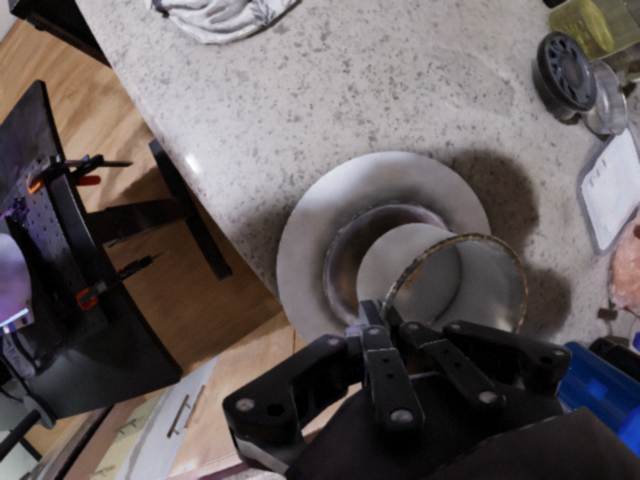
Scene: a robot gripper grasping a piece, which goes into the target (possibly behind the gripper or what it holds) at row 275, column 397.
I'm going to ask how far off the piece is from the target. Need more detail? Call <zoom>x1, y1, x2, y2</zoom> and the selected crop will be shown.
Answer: <zoom>270, 140, 500, 370</zoom>
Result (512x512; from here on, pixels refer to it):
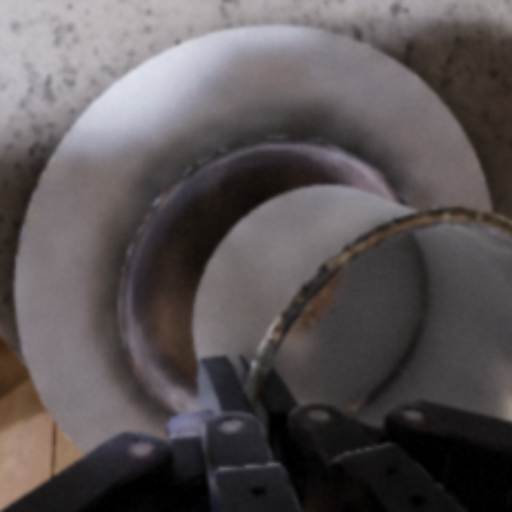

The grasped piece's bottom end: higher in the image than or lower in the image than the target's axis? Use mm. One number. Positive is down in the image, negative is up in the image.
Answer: -6

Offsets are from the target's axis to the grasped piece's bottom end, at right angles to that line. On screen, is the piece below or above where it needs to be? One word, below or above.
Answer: above

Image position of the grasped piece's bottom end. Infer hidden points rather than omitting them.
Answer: (316, 312)

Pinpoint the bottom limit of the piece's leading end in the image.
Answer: (304, 425)

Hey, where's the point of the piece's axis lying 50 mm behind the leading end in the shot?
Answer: (378, 365)

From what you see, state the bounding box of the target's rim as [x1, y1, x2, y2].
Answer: [124, 142, 419, 440]

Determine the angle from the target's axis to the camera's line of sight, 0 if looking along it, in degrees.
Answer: 25.4 degrees

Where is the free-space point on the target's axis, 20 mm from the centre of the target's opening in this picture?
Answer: (299, 317)

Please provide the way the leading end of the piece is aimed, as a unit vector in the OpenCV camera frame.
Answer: [-0.07, -0.18, 0.98]

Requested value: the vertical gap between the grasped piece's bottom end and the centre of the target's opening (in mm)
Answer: 32 mm

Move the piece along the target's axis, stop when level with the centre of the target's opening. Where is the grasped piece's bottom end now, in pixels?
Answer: (288, 288)
